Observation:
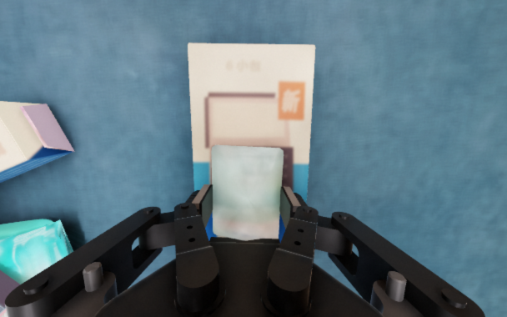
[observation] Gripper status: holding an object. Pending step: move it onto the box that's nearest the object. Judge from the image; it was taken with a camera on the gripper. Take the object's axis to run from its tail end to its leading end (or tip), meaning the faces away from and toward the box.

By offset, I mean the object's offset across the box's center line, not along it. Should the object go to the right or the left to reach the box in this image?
The right
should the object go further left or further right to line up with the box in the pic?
further right
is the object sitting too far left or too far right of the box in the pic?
too far left
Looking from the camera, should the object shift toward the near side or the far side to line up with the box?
Near side
